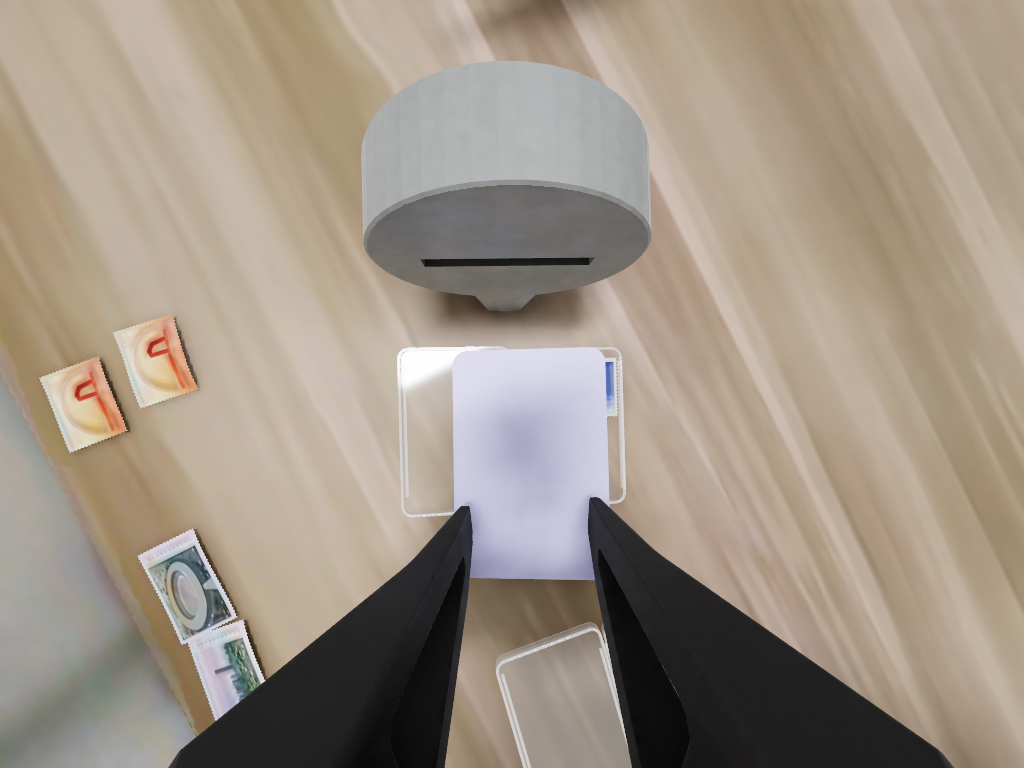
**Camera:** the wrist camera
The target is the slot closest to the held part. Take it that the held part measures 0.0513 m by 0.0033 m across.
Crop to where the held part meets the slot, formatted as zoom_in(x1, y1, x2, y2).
zoom_in(340, 200, 780, 640)
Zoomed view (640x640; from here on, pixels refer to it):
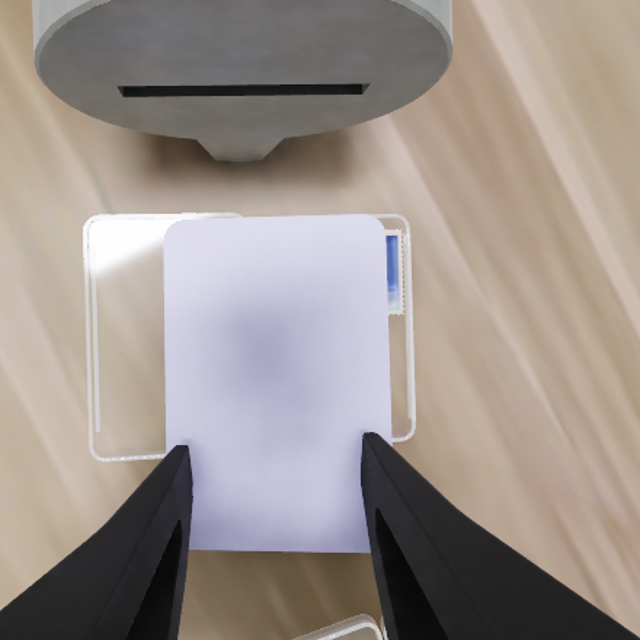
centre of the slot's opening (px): (244, 90)
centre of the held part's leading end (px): (272, 217)
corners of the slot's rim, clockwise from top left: (116, 86), (370, 83), (362, 94), (123, 97)
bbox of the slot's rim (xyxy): [116, 83, 370, 97]
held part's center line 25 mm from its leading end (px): (274, 324)
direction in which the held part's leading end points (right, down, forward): [-0.02, -1.00, 0.04]
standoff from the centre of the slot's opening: 28 mm
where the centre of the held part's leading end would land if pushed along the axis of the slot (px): (269, 100)
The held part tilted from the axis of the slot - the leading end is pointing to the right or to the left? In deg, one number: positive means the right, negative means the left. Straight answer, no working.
0
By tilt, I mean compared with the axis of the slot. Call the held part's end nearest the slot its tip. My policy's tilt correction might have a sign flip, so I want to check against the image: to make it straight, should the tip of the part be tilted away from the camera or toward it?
The tip should be tilted toward the camera.
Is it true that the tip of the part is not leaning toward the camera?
Yes
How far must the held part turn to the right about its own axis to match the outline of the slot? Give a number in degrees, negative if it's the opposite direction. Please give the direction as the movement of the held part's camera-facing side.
6
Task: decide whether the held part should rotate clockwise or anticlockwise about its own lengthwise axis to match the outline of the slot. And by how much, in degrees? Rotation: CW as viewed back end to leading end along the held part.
clockwise, 6°
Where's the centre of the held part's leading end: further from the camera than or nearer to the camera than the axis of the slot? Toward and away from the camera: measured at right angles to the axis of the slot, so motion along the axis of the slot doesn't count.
further
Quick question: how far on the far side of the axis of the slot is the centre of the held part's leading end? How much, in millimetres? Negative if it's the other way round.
7
